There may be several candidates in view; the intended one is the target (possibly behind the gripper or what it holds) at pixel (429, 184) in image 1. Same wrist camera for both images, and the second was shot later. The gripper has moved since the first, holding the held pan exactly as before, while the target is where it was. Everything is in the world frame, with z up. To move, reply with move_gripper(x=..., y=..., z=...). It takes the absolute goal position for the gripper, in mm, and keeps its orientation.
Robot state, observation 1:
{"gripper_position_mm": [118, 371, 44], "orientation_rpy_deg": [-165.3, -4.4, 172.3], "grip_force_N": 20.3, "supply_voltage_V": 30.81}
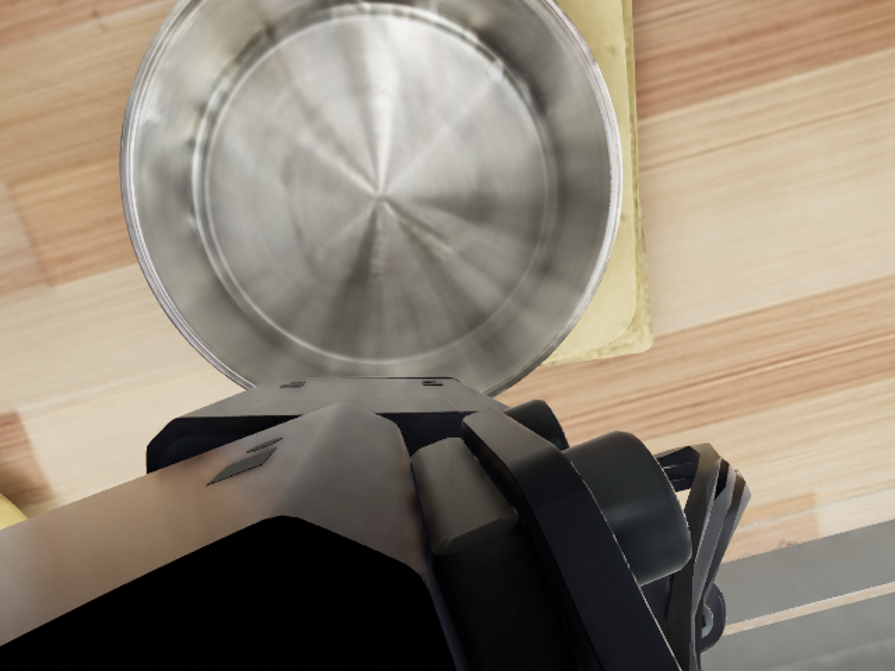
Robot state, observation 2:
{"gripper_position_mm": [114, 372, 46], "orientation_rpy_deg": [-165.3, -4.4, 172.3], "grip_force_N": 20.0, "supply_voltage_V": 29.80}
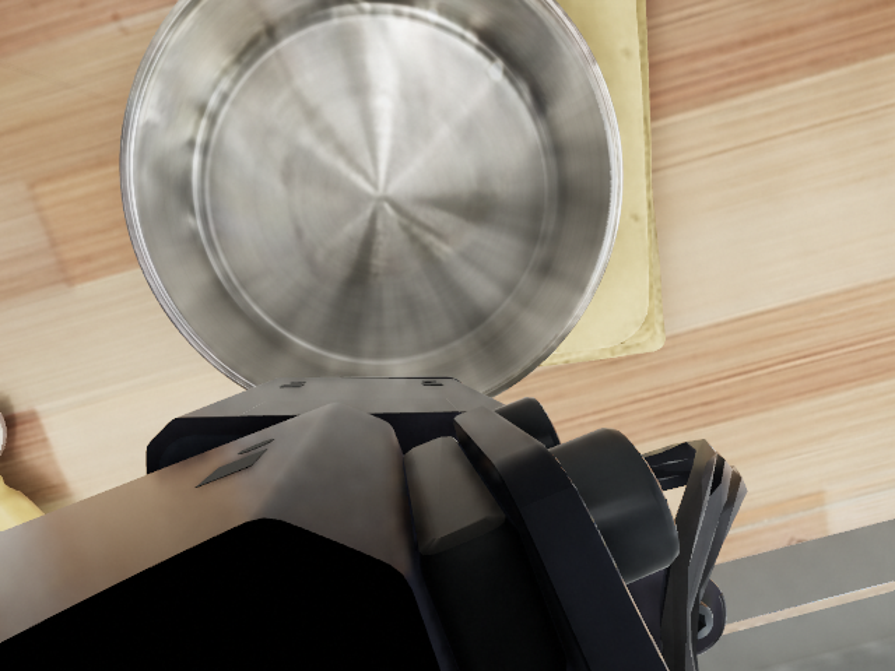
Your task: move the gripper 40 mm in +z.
move_gripper(x=114, y=372, z=86)

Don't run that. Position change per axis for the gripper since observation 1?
[-4, 1, 2]
